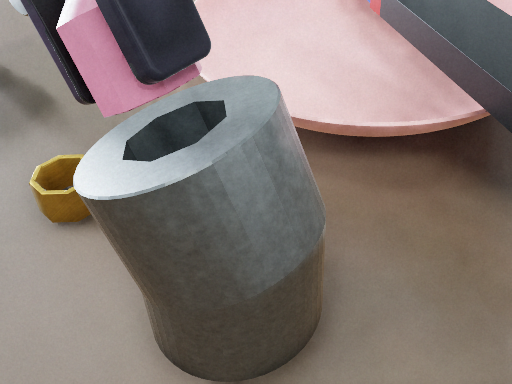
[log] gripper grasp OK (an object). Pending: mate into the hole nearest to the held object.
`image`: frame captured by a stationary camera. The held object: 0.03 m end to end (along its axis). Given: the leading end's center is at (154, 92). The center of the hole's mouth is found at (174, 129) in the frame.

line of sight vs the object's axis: 84°
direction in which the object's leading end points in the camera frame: [0.40, 0.86, 0.32]
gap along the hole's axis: 13 mm
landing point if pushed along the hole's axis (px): (175, 133)
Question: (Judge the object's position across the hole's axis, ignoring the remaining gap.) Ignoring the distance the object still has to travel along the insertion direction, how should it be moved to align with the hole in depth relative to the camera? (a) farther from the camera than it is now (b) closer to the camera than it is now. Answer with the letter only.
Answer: a
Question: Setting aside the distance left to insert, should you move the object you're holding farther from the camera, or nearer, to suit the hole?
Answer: Farther
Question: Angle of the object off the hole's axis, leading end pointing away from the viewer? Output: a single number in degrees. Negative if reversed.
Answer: -10
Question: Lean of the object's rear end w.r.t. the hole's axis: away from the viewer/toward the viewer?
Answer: away
